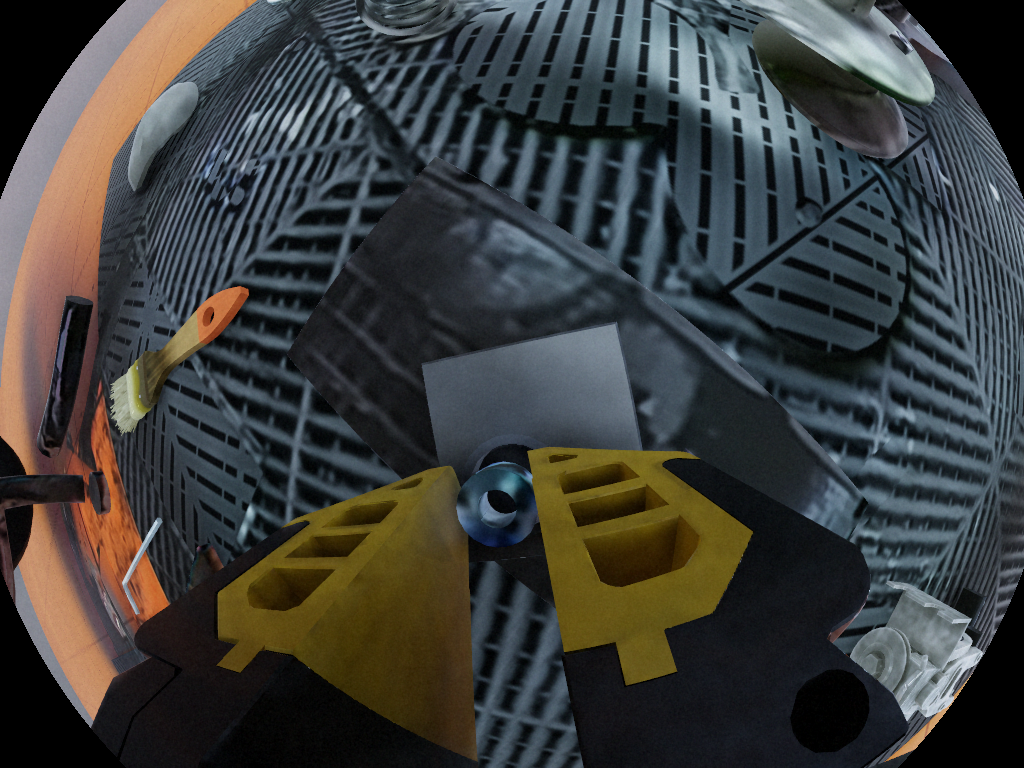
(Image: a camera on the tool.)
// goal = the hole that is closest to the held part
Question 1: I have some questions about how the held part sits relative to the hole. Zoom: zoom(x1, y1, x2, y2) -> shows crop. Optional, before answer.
zoom(390, 380, 590, 580)
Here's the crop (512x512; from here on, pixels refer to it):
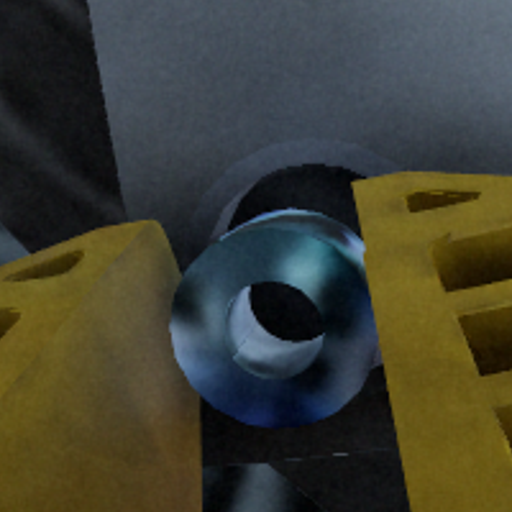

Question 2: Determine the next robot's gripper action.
It's lined up and straight, so guide it straight in.

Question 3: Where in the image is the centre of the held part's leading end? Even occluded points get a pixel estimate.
[295, 297]

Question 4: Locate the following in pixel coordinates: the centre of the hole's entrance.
[315, 275]

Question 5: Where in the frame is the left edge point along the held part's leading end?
[205, 293]

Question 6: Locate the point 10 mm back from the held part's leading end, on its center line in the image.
[278, 322]

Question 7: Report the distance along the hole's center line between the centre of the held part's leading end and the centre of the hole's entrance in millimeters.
4.7 mm

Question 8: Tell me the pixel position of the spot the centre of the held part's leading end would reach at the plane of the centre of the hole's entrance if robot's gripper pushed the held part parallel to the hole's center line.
[303, 286]

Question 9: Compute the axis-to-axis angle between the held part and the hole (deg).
2.1
